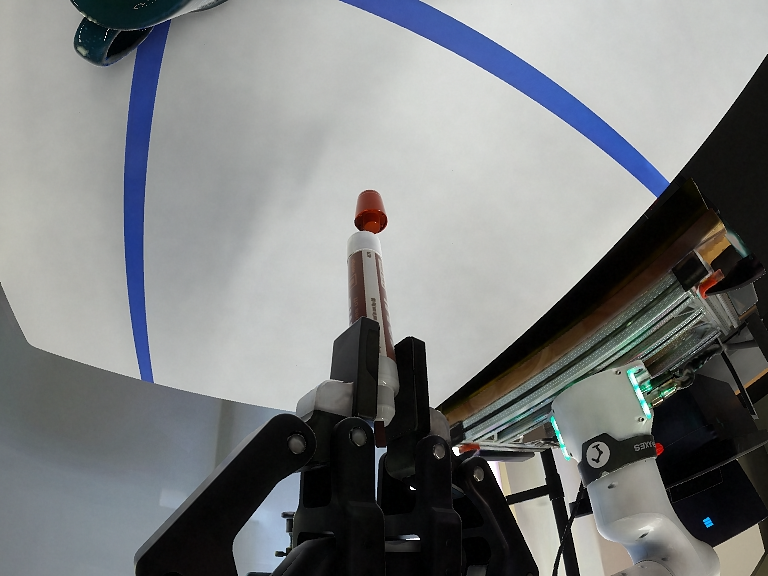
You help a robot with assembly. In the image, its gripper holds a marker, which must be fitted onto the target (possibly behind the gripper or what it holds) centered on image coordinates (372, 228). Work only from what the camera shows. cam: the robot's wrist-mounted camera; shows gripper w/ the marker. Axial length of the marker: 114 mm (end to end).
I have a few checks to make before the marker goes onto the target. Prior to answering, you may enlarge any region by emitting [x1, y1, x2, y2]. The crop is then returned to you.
[310, 180, 420, 290]
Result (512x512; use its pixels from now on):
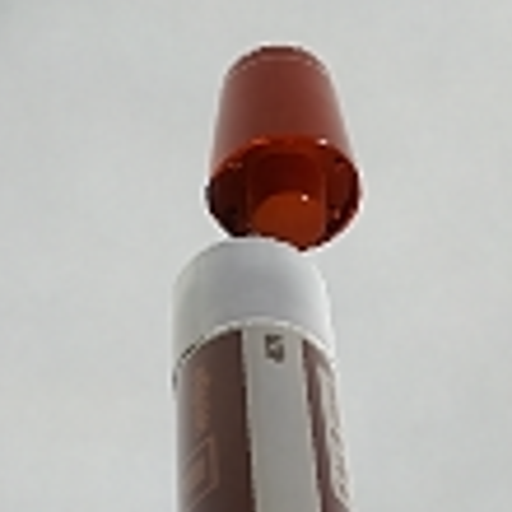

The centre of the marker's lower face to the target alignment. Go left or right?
right

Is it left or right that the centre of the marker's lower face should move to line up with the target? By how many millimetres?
5.3 mm right

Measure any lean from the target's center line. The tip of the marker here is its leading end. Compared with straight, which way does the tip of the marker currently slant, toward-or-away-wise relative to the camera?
Away from the camera

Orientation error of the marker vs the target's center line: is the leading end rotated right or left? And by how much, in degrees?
1 degree left

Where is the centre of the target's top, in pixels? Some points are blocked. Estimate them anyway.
(288, 224)

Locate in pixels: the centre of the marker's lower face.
(248, 301)

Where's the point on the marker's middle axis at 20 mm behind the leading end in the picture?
(257, 409)

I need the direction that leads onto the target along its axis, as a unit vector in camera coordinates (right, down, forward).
[-0.08, -0.73, 0.67]

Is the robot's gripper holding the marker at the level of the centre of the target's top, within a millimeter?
no

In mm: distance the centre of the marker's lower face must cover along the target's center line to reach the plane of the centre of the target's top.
12.9 mm

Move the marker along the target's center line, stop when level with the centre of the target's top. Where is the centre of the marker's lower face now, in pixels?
(244, 230)
